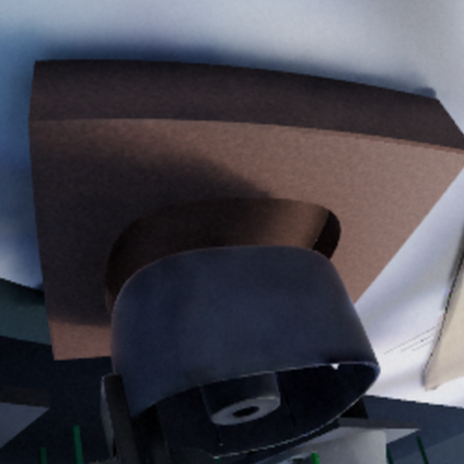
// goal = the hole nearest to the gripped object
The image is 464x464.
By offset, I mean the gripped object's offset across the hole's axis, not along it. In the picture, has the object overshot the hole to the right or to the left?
It has overshot to the left.

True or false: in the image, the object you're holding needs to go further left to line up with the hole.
False
